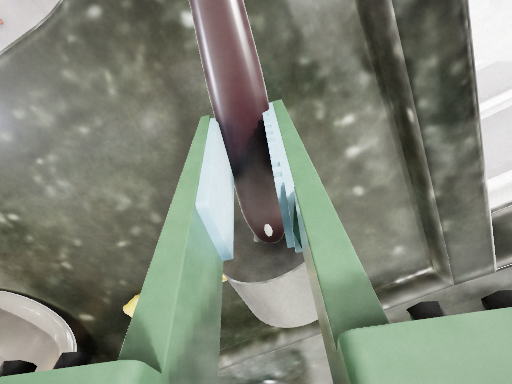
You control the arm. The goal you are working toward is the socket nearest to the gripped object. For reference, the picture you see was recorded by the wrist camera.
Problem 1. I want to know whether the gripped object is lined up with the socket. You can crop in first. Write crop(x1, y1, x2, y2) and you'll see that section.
crop(200, 120, 380, 300)
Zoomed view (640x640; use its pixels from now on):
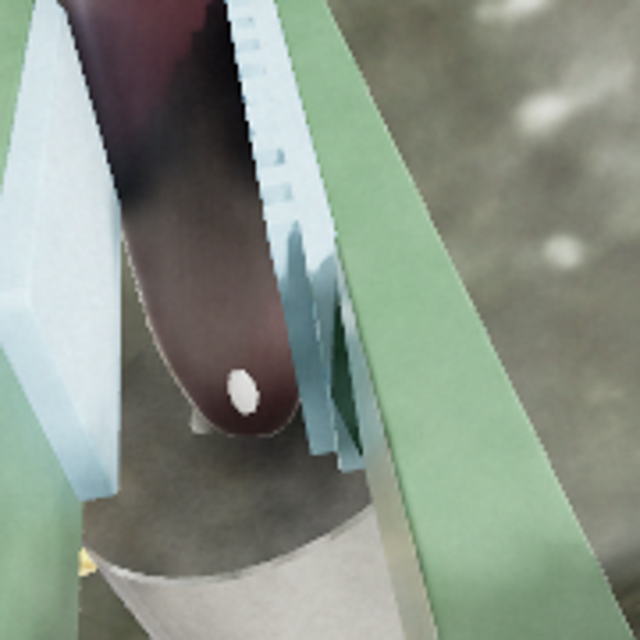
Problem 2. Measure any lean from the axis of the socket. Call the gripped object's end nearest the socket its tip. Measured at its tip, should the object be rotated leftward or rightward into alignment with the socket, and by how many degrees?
Rightward, 13°
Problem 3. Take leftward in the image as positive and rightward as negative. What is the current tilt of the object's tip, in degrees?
13°
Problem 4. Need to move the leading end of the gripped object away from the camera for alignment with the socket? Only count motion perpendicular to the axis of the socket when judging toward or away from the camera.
Yes
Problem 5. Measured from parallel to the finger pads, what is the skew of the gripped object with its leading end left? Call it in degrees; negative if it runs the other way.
0
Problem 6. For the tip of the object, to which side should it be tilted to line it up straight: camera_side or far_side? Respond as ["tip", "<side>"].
["tip", "camera_side"]
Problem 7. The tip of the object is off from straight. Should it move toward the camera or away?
toward
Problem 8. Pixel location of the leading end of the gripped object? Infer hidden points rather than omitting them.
[256, 428]
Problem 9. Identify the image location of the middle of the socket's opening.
[251, 397]
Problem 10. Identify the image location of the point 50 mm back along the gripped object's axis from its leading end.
[170, 65]
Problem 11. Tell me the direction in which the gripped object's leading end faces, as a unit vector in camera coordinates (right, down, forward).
[0.21, 0.84, 0.50]
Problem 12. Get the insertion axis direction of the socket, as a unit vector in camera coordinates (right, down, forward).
[0.44, 0.78, 0.44]
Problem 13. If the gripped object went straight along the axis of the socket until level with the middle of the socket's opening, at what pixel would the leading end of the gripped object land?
[262, 437]
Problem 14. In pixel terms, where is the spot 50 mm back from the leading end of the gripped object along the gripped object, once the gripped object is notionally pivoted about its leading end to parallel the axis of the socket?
[61, 98]
